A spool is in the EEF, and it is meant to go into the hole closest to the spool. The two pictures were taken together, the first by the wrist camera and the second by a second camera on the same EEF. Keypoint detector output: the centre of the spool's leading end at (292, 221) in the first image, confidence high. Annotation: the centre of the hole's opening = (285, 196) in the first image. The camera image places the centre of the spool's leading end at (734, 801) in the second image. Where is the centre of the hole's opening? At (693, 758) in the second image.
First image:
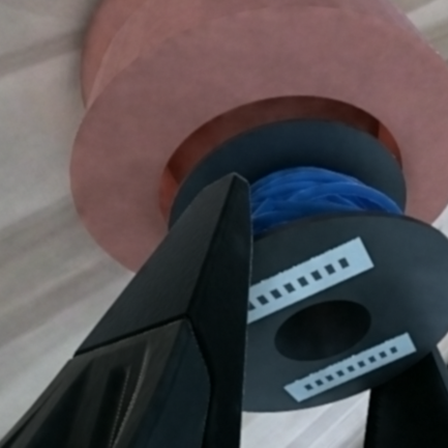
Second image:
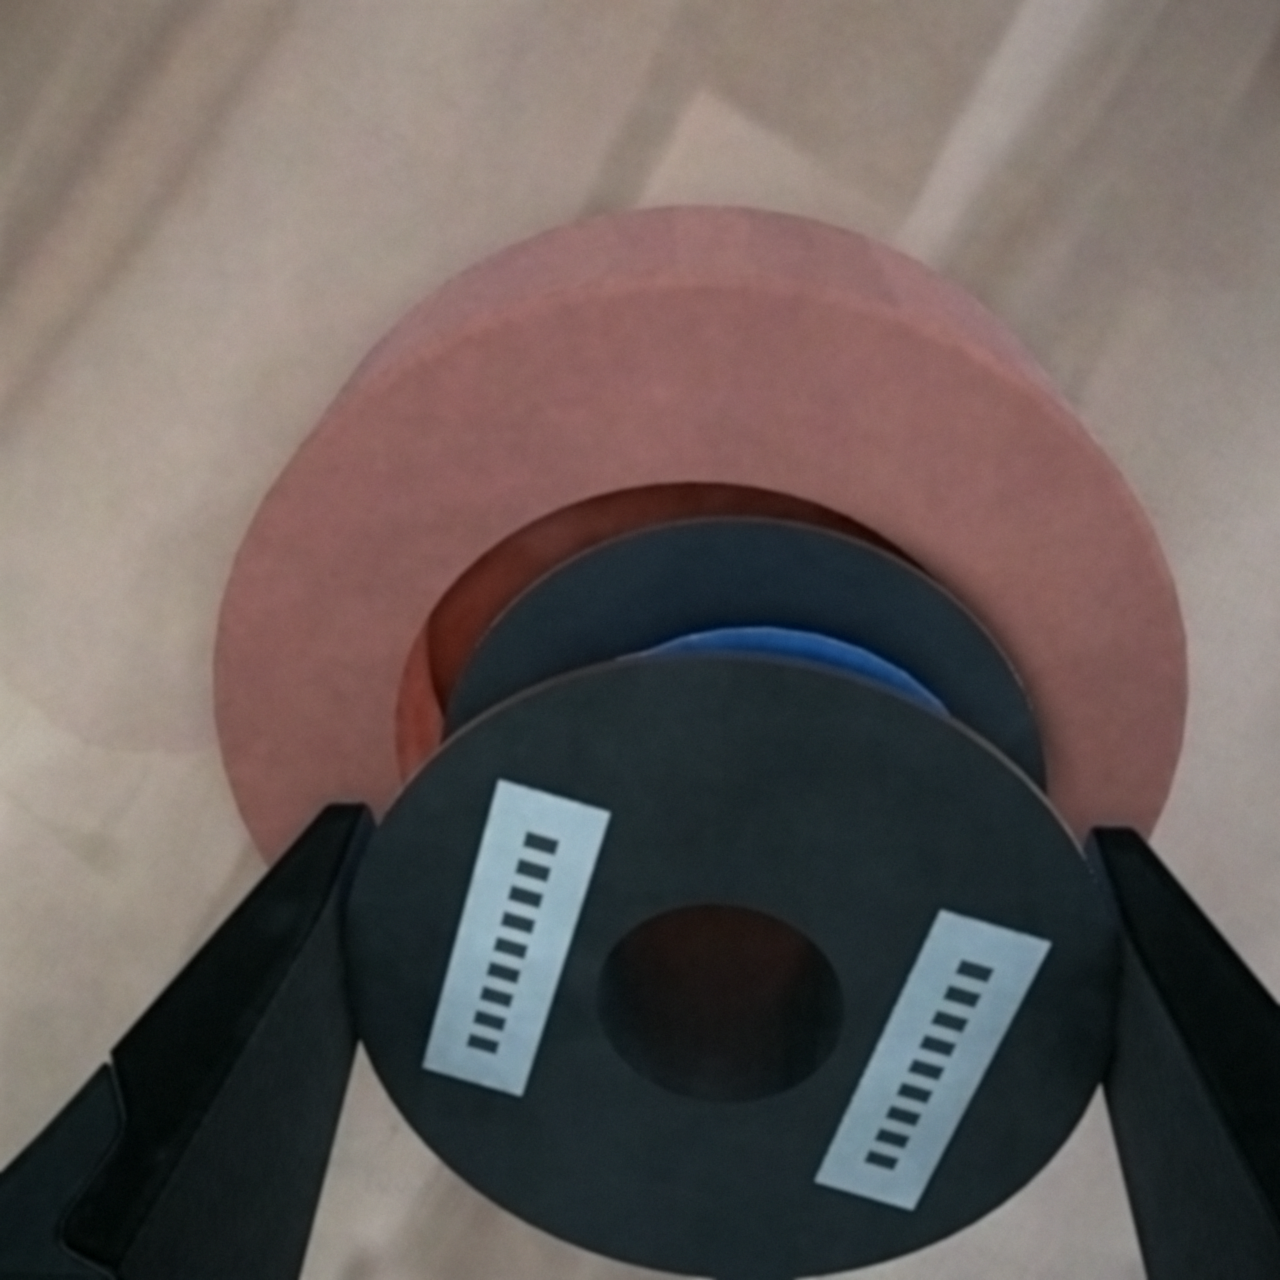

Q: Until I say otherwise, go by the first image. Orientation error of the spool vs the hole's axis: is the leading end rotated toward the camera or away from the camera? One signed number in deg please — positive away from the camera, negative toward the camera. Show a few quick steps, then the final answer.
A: Leading end at (292, 221)
30 mm back along its center line: (316, 307)
If it were straight, that would be at (312, 316)
The difference has a component of 6.7 px toward the camera
At about 1.96 px/mm, that's 6.7 / 1.96 = 3.4 mm
Its back end leans asin(3.4 / 30) = 7° that way, so its leading end points away from the camera
Answer: 7

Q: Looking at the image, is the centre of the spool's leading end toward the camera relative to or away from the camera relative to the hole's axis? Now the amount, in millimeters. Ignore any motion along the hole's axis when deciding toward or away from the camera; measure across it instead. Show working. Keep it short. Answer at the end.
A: The first image: leading end at (292, 221), hole at (285, 196)
The second image: leading end at (734, 801), hole at (693, 758)
Let g be the gap along the axis, d the offset away from the first image's camera, and s the offset to the right in the first image
s ≈ 0.5 mm
In the first image it looks 7.6 mm out along the axis: 0.75 g + 0.66 d = 7.6
In the second image it looks 4.9 mm across the axis (right is positive): 0.86 d + 0.52 s = 4.9
Solving: g = 5.4 mm, d = 5.4 mm
Answer: Away, 5.4 mm

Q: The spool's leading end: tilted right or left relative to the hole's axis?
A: Left
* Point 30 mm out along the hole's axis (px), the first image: (303, 286)
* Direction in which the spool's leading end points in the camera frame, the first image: [-0.21, -0.55, 0.81]
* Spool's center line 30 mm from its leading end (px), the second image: (722, 962)
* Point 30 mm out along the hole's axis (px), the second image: (693, 931)
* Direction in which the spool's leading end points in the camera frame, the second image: [0.11, -0.41, 0.91]
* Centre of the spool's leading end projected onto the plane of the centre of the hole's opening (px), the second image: (733, 775)
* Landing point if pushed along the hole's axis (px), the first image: (289, 208)

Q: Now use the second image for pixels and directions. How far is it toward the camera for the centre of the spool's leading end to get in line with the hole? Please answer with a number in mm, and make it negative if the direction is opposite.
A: 2.5

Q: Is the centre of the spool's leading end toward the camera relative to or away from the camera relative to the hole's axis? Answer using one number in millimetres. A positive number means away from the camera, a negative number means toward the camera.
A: 2.5
